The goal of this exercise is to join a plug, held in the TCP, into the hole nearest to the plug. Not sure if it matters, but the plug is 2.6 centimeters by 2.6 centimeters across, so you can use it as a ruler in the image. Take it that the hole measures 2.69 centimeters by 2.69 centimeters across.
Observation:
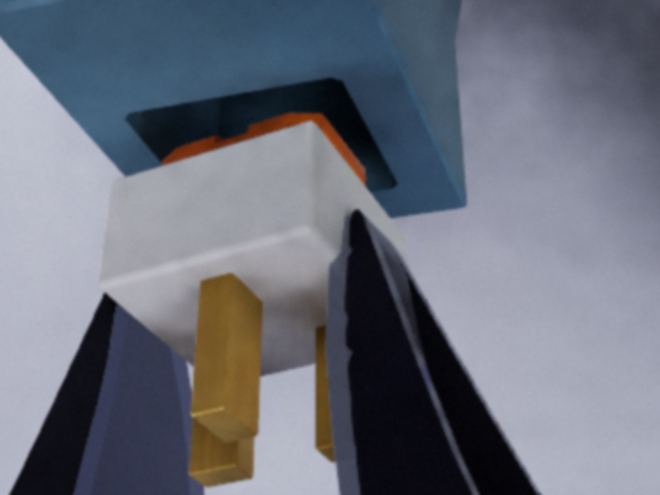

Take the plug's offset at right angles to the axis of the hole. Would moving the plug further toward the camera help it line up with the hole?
No
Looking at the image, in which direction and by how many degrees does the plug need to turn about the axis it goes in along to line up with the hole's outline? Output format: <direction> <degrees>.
clockwise 8
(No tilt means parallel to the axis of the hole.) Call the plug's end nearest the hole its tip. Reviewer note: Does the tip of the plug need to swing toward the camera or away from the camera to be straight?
The tip needs to swing 6° toward the camera.
